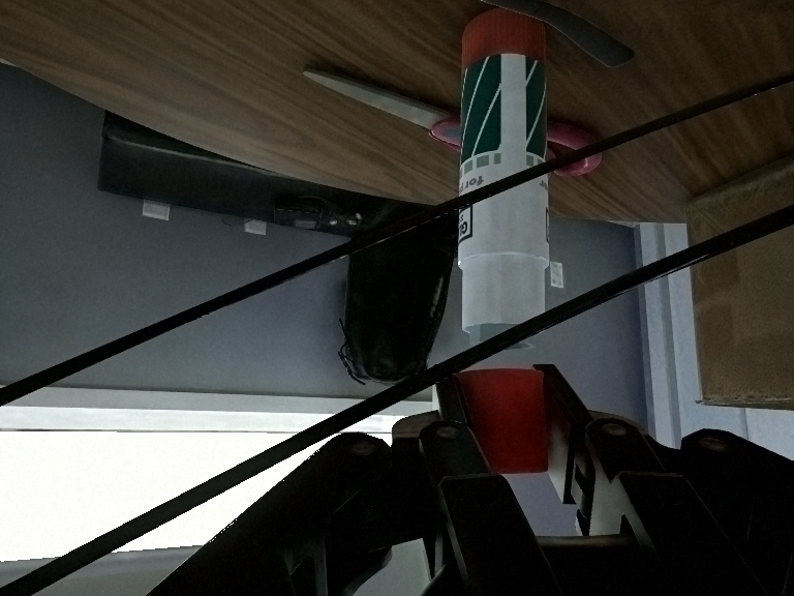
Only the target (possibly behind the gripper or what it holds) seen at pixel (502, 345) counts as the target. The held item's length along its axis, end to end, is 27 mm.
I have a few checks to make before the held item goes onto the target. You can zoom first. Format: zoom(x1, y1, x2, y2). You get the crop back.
zoom(360, 280, 590, 510)
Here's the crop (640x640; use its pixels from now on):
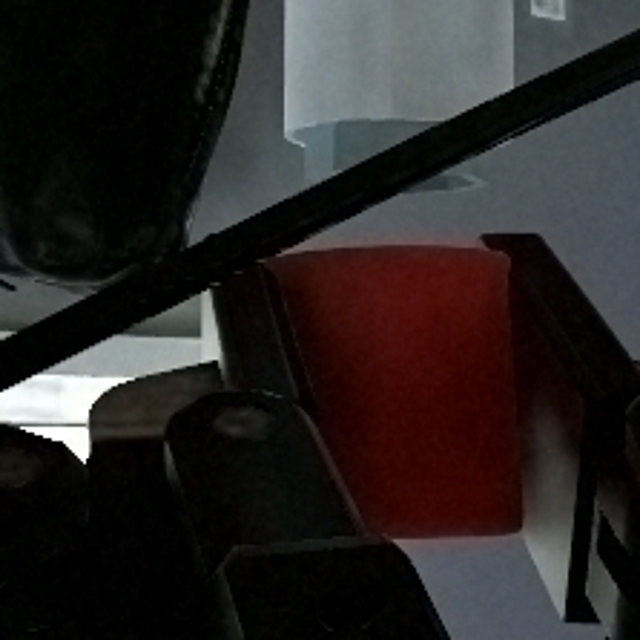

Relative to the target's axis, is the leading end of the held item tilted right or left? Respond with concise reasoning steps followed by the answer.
Leading end at [378, 262]
20 mm back along its center line: [390, 465]
If it were straight, that would be at [377, 465]
The difference has a component of 13.0 px right
At about 10.22 px/mm, that's 13.0 / 10.22 = 1.3 mm
Its rear end leans asin(1.3 / 20) = 4° that way, so its leading end points left
=> left

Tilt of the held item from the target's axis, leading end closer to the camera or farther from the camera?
farther

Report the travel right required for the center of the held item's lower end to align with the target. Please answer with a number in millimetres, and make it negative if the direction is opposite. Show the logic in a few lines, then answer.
Leading end at [378, 262], target at [396, 182]
Gap along the axis ≈ 8.2 mm
Pushed straight on, it lands at [378, 182]
Its miss has a component of 18.0 px left
Scale that way ≈ 9.83 px/mm
Offset = 18.0 / 9.83 = 1.8 mm
=> +1.8

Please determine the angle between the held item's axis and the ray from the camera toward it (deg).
83°

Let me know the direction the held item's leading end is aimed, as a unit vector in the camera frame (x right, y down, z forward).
[-0.01, -0.97, 0.26]
